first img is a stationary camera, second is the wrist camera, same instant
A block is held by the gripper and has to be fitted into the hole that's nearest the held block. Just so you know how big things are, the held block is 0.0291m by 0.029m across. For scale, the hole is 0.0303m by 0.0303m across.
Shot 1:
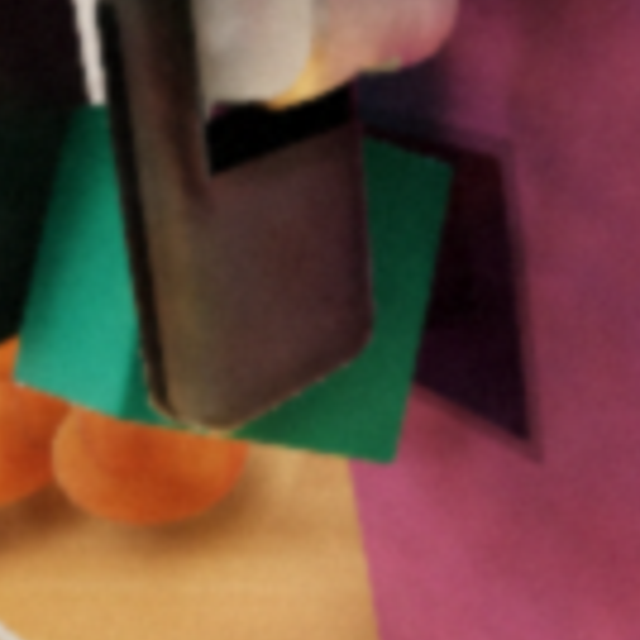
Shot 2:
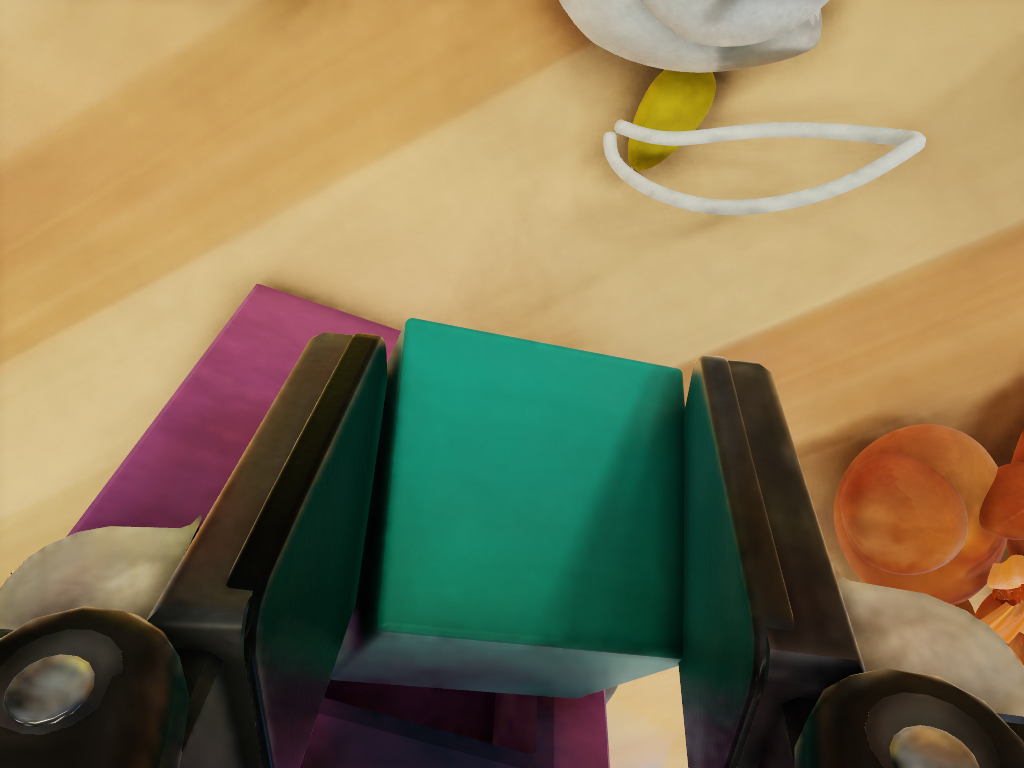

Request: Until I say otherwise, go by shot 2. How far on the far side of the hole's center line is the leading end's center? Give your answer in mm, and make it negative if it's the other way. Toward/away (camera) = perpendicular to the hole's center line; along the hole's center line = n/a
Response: 1.9
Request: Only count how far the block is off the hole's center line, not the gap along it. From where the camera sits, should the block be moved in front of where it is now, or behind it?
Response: in front
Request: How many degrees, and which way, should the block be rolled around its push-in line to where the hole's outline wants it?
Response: 12° clockwise.
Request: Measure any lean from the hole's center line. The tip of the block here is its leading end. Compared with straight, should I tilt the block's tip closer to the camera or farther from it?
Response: Closer to the camera.
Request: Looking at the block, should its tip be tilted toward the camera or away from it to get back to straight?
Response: toward
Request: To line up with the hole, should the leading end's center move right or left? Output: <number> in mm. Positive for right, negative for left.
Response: -2.1
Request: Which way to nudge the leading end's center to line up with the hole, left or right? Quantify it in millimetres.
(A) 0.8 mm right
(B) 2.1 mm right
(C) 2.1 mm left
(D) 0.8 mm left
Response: C
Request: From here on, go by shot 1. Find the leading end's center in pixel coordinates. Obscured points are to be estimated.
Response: (343, 306)
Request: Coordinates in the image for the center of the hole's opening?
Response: (423, 270)
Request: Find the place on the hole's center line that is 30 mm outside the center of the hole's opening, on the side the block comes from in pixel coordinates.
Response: (172, 374)
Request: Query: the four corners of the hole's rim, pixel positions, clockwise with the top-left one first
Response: (322, 113), (500, 157), (529, 443), (364, 356)
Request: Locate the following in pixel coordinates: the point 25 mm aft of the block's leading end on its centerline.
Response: (126, 254)
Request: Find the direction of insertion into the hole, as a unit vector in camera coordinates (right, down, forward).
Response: [0.86, -0.37, 0.35]
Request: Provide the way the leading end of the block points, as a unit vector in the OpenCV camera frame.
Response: [0.86, 0.16, 0.48]
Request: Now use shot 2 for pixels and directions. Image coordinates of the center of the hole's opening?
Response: (421, 617)
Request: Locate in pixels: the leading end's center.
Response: (464, 561)
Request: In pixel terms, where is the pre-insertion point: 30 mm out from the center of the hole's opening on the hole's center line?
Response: (502, 419)
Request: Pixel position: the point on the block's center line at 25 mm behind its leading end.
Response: (535, 495)
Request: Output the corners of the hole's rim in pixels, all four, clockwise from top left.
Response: (328, 505), (540, 569), (536, 755), (263, 681)
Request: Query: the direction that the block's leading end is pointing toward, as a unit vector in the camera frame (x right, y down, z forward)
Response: [-0.32, 0.42, 0.85]
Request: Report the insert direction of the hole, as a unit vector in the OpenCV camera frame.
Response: [-0.33, 0.82, 0.47]
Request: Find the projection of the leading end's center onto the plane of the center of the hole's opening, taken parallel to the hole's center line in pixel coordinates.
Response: (441, 614)
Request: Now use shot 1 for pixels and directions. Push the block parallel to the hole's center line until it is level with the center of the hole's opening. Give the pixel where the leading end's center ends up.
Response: (411, 278)
